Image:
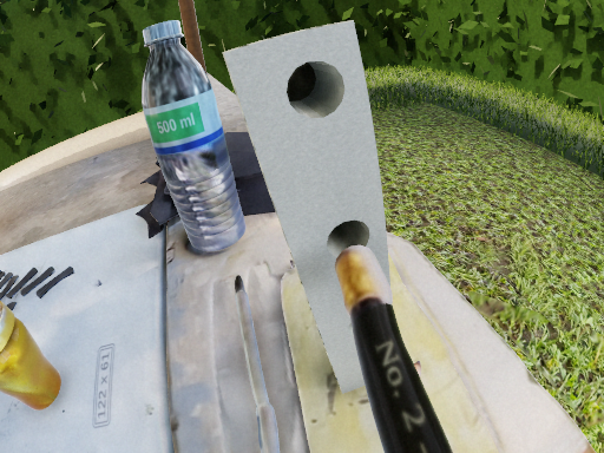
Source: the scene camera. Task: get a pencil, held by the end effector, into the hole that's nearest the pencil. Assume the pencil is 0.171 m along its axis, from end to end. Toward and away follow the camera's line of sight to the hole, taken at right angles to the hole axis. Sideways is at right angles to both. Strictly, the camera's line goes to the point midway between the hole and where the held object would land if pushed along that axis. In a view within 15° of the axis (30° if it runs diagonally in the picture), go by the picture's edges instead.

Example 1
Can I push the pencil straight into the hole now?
No. Tilt the pencil's rear end 4° right and 12° away from the camera, pivoting on its leading end. Move the pencil 2.0 mm right. Then slide it straight in.
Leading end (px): (354, 262)
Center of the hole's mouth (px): (348, 239)
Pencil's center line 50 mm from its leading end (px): (418, 418)
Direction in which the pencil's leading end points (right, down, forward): [-0.08, -0.42, 0.91]
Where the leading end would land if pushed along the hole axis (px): (343, 243)
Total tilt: 12°
